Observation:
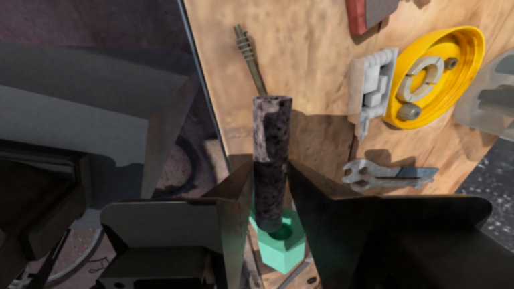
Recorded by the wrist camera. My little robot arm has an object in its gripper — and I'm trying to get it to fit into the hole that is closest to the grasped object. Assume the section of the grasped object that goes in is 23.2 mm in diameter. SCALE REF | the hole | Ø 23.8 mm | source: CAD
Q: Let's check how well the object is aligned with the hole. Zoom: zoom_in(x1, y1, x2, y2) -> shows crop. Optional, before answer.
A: zoom_in(230, 120, 390, 280)
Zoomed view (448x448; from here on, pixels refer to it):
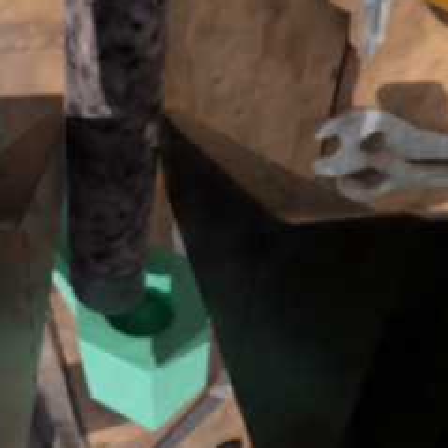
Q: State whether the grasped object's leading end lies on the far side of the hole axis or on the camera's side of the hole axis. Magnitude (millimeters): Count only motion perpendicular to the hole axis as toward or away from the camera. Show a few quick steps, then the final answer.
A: Leading end at [107, 282], hole at [137, 295]
Gap along the axis ≈ 2.3 mm
Pushed straight in, it lands at [108, 287]
Its miss has a component of 10.6 px away from the camera
Scale that way ≈ 3.25 px/mm
Offset = 10.6 / 3.25 = 3.3 mm
So: 3.3 mm to the far side
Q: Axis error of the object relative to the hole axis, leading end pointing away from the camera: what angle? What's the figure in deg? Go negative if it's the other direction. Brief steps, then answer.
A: Leading end at [107, 282]
50 mm back along its center line: [111, 141]
If it were straight, that would be at [89, 162]
The difference has a component of 20.7 px away from the camera
At about 2.84 px/mm, that's 20.7 / 2.84 = 7.3 mm
Its tail end leans asin(7.3 / 50) = 8° that way, so its leading end points towards the camera
So: -8
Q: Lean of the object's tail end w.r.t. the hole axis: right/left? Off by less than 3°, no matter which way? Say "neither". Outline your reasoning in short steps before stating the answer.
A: Leading end at [107, 282]
50 mm back along its center line: [111, 141]
If it were straight, that would be at [89, 162]
The difference has a component of 23.1 px right
At about 4.09 px/mm, that's 23.1 / 4.09 = 5.6 mm
Its tail end leans asin(5.6 / 50) = 6° that way, so its leading end points left
So: right
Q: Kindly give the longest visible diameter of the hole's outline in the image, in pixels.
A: 83
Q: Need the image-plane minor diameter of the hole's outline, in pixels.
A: 77
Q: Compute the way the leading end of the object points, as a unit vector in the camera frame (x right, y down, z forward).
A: [0.01, 0.91, 0.41]
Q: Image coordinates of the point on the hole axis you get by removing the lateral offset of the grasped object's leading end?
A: [137, 290]
